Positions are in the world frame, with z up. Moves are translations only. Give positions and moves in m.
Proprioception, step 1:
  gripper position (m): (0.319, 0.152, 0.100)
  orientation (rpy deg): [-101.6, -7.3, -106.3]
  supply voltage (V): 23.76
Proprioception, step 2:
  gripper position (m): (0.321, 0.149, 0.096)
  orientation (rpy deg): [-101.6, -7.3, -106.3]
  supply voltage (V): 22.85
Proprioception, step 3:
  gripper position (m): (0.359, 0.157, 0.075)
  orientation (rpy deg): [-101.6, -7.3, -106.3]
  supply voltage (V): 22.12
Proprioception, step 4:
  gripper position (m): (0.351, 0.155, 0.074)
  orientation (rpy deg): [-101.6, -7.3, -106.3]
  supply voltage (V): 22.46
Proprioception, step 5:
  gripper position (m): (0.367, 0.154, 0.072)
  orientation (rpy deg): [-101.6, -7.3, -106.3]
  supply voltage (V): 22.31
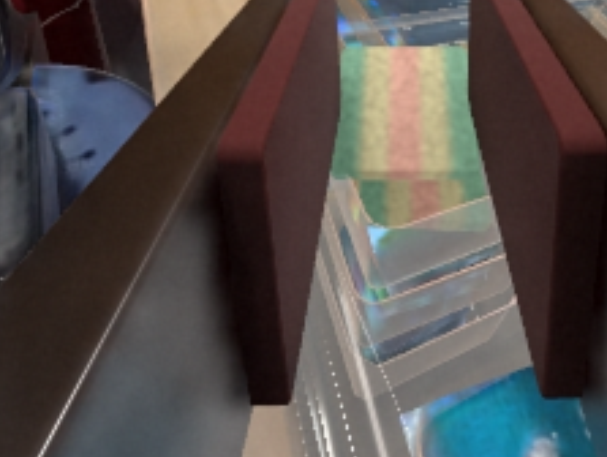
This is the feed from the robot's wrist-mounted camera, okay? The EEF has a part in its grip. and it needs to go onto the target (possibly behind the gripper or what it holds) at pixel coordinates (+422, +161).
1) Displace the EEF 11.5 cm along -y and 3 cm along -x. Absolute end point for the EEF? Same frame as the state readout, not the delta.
(0.337, 0.039, 0.072)
